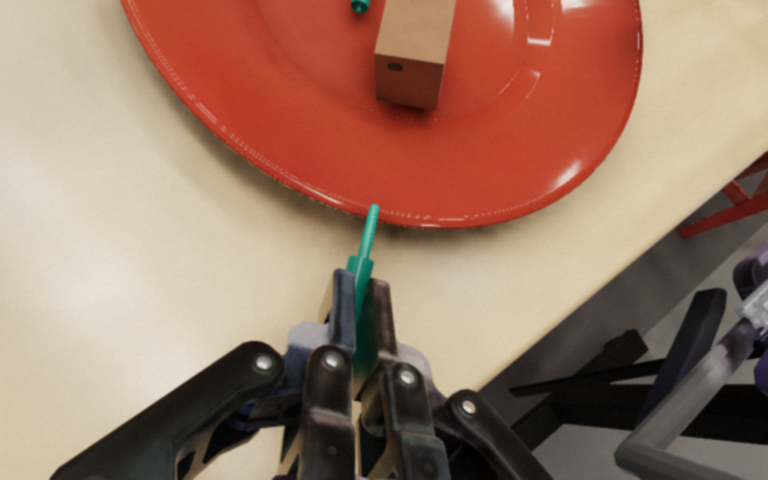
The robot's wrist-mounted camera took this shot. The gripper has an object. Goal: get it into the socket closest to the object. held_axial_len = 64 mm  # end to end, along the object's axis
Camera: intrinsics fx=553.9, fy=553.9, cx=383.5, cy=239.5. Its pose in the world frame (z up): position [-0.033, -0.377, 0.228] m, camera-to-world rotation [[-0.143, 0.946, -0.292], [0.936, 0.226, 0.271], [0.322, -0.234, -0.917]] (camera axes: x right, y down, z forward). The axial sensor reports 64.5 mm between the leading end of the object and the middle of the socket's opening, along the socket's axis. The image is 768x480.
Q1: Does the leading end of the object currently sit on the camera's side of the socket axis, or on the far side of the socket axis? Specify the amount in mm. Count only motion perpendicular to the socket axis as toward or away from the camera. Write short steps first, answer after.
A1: Leading end at (375, 204), socket at (394, 66)
Gap along the axis ≈ 64.5 mm
Pushed straight in, it lands at (405, 60)
Its miss has a component of 8.6 px towards the camera
Scale that way ≈ 1.47 px/mm
Offset = 8.6 / 1.47 = 5.9 mm
Answer: 5.9 mm to the camera's side
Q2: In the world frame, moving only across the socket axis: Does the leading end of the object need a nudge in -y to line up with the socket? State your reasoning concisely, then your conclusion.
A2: Move right ≈ -3.6 mm, along [0.04, 0.97, 0.23]
Move away from the camera ≈ 5.9 mm, along [0.01, 0.23, -0.97]
y: -3.6 × 0.97 + 5.9 × 0.23 = -2.1 mm
Answer: yes
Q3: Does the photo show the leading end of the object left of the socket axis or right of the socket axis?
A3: right
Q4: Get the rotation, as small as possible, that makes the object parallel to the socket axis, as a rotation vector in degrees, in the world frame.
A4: [0, -3, 1]
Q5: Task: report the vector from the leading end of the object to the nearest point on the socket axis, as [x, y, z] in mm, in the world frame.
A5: [-0.1, -2.2, -6.5]
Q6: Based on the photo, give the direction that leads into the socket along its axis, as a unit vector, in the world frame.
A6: [-1.00, 0.04, 0.00]
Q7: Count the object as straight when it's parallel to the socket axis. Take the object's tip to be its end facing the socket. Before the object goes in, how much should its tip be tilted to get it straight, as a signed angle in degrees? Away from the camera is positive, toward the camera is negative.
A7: +2°
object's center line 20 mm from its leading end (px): (363, 255)
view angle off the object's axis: 71°
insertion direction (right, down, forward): [0.18, -0.93, 0.30]
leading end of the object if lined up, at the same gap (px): (364, 208)
